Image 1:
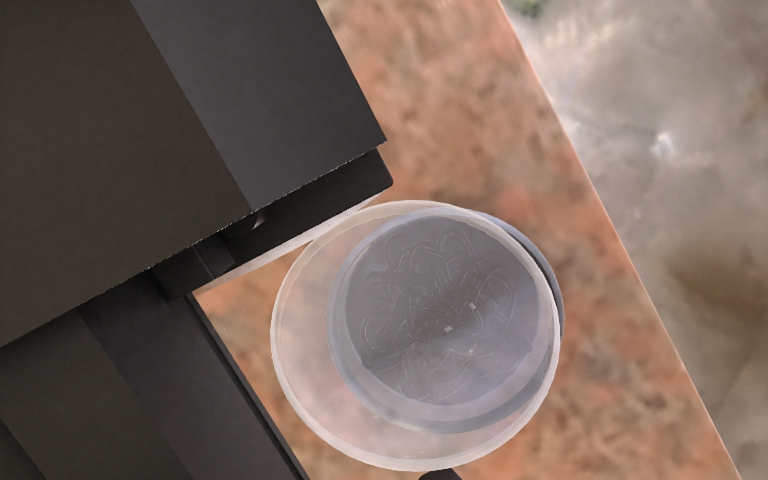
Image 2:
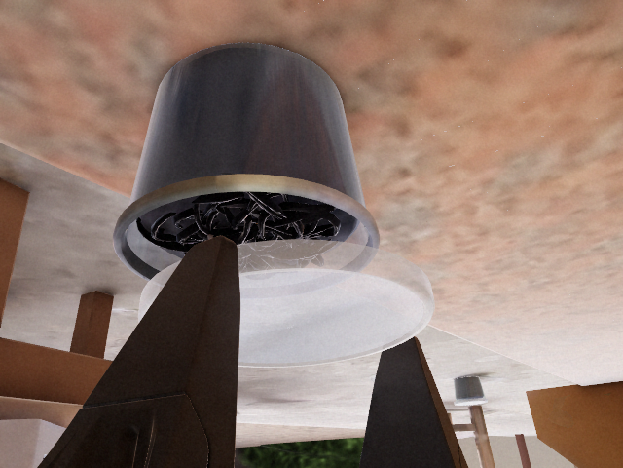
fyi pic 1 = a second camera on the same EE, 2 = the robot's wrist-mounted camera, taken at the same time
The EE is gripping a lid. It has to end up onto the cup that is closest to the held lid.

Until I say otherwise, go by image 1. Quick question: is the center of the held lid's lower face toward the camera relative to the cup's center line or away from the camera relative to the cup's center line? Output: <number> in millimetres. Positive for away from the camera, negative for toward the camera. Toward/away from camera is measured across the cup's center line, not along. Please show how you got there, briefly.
Image 1: leading end at [412, 338], cup at [444, 326]
Image 2: leading end at [288, 309], cup at [251, 257]
Let g be the gap along the axis, d the offset away from image 1's camera, and s the offset to the right in image 1
s ≈ -10.1 mm
In image 1 it looks 1.2 mm out along the axis: 0.36 g + 0.93 d + 0.08 s = 1.2
In image 2 it looks 15.1 mm out along the axis: 0.91 g - 0.38 d + 0.18 s = 15.1
Solving: g = 16.8 mm, d = -4.3 mm
So: -4.3
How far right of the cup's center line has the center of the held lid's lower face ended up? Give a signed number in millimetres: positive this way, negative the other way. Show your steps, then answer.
Leading end at [412, 338], cup at [444, 326]
Gap along the axis ≈ 16.8 mm
Pushed straight on, it lands at [411, 319]
Its miss has a component of 30.8 px left
Scale that way ≈ 3.04 px/mm
Offset = 30.8 / 3.04 = 10.1 mm
So: -10.1
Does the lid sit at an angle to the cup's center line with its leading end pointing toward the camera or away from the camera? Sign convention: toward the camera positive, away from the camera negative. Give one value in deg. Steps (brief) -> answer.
Leading end at [412, 338]
10 mm back along its center line: [413, 354]
If it were straight, that would be at [413, 352]
The difference has a component of 1.7 px away from the camera
At about 3.46 px/mm, that's 1.7 / 3.46 = 0.5 mm
Its rear end leans asin(0.5 / 10) = 3° that way, so its leading end points toward the camera
So: 3
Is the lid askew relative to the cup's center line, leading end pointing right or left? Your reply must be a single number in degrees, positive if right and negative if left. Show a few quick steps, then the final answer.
Leading end at [412, 338]
10 mm back along its center line: [413, 354]
If it were straight, that would be at [413, 352]
The difference has a component of 0.6 px left
At about 3.66 px/mm, that's 0.6 / 3.66 = 0.2 mm
Its rear end leans asin(0.2 / 10) = 1° that way, so its leading end points right
So: 1
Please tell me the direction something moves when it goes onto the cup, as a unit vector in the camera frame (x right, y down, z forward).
[0.04, -0.17, 0.98]
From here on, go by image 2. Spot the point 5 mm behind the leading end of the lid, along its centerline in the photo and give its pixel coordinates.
[289, 325]
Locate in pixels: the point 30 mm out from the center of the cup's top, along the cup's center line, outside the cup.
[250, 356]
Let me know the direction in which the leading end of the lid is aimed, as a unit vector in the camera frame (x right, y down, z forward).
[-0.06, -0.86, 0.50]
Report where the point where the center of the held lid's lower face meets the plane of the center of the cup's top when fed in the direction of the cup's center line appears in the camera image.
[287, 256]
